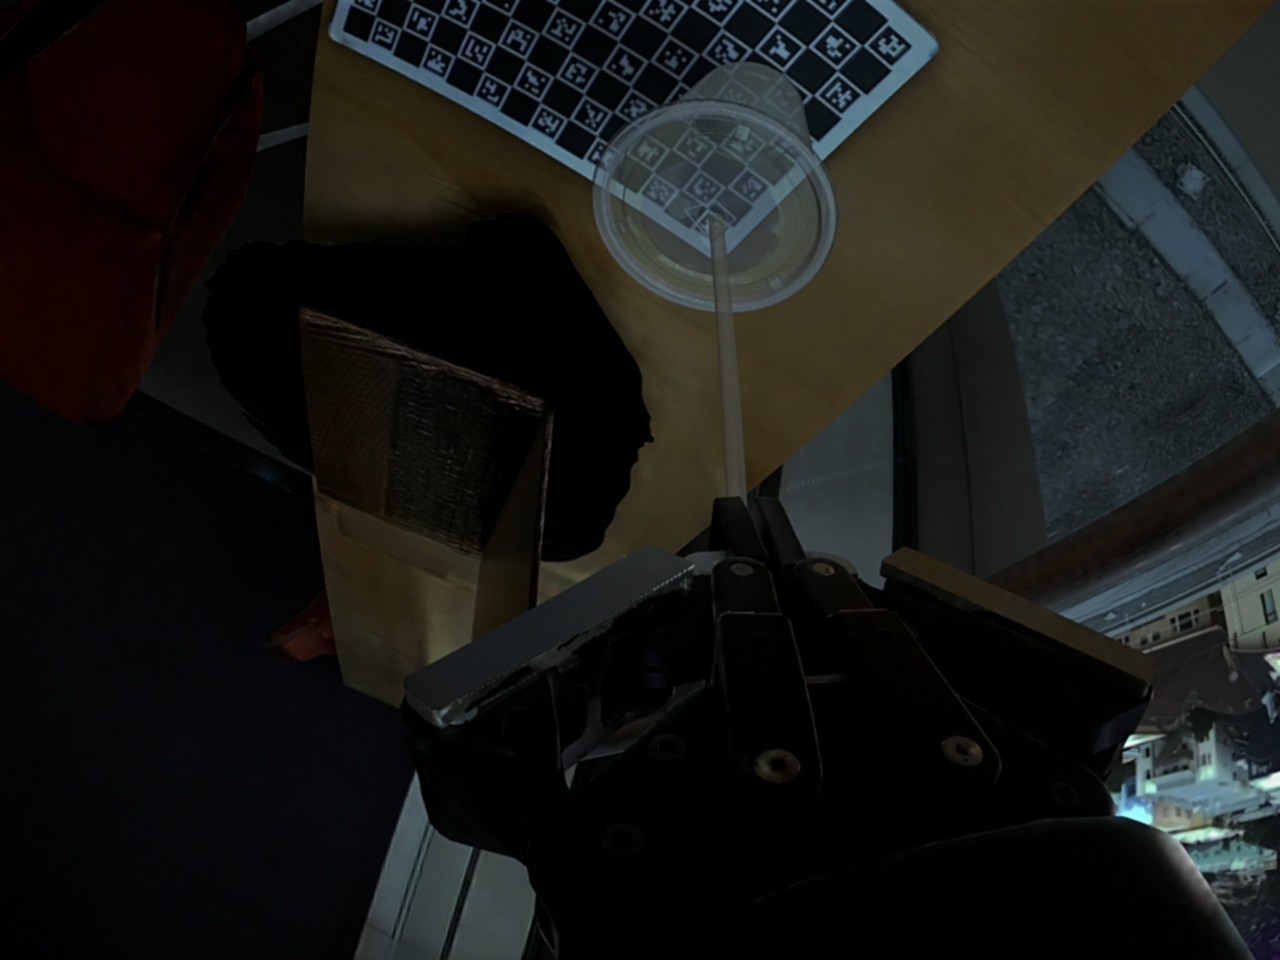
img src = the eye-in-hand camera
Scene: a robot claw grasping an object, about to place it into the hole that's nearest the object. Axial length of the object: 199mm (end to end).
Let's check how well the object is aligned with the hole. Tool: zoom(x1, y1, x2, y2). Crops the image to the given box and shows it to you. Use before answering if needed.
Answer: zoom(670, 180, 770, 280)
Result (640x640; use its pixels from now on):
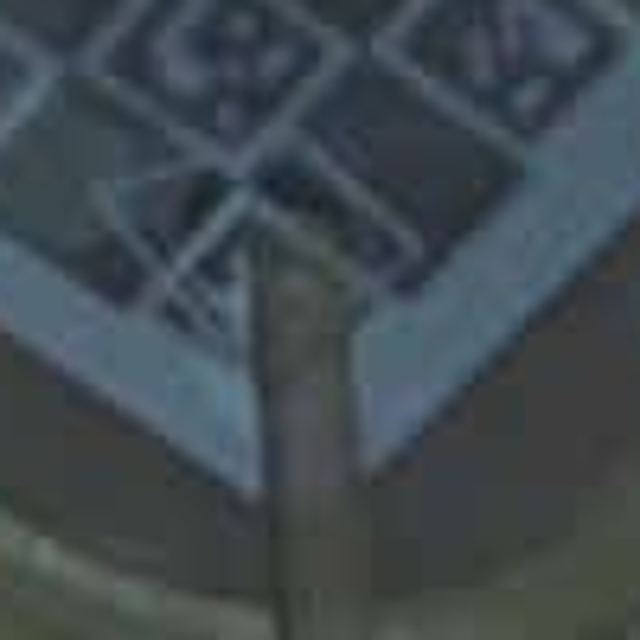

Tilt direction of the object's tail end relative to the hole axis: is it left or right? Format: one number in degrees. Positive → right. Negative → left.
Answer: +13

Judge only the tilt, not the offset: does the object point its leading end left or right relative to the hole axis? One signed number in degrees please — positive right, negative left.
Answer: -13

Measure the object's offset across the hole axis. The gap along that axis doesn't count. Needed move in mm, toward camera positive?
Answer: -3.0 mm

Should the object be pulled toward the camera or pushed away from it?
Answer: pushed

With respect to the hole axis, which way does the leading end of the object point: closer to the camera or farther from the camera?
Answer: closer

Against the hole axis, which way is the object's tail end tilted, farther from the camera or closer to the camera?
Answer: farther

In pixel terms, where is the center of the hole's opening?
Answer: [243, 252]

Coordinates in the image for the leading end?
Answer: [292, 249]

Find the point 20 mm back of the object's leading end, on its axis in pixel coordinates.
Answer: [311, 457]

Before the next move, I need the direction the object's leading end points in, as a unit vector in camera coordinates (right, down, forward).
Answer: [0.02, -0.88, 0.47]

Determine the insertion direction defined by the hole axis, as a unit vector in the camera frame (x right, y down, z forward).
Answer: [0.23, -0.80, 0.56]

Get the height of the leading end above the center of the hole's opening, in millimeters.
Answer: 2.8

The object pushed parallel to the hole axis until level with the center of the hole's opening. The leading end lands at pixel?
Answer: [298, 227]

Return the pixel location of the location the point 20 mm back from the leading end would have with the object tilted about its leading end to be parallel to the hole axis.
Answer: [243, 419]

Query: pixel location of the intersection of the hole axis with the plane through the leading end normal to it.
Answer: [237, 275]
